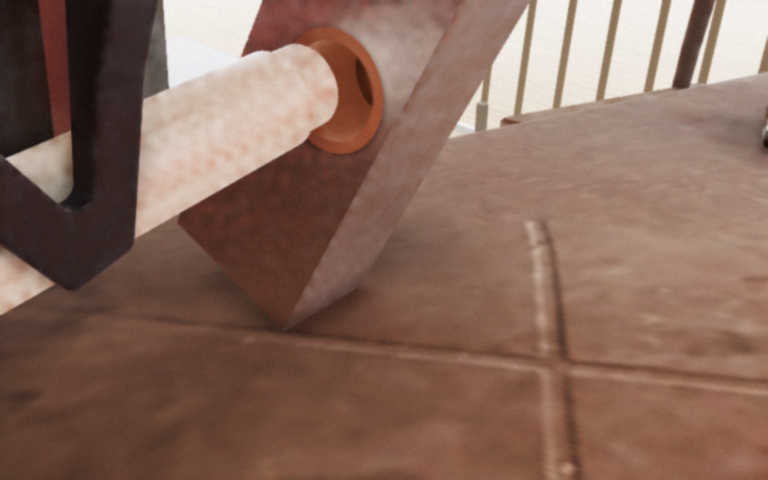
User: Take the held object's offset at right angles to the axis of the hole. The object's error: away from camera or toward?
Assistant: Toward the camera.

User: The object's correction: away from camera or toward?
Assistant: Away from the camera.

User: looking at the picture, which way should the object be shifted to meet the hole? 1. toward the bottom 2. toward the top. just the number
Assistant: 1

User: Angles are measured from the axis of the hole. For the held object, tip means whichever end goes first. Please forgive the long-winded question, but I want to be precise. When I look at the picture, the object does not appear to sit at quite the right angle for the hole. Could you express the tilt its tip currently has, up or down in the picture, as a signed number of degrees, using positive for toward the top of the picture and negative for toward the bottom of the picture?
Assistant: +8°

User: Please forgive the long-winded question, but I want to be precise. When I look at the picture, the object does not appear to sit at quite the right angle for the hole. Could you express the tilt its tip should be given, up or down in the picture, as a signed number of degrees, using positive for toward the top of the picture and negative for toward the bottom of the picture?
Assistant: -8°

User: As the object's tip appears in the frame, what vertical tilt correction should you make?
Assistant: Tip tilted down

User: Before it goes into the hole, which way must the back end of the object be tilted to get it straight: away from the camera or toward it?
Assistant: The back end must be tilted 7° toward the camera.

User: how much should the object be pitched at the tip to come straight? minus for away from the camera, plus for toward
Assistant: -7°

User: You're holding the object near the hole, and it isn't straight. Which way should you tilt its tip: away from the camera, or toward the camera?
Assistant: away
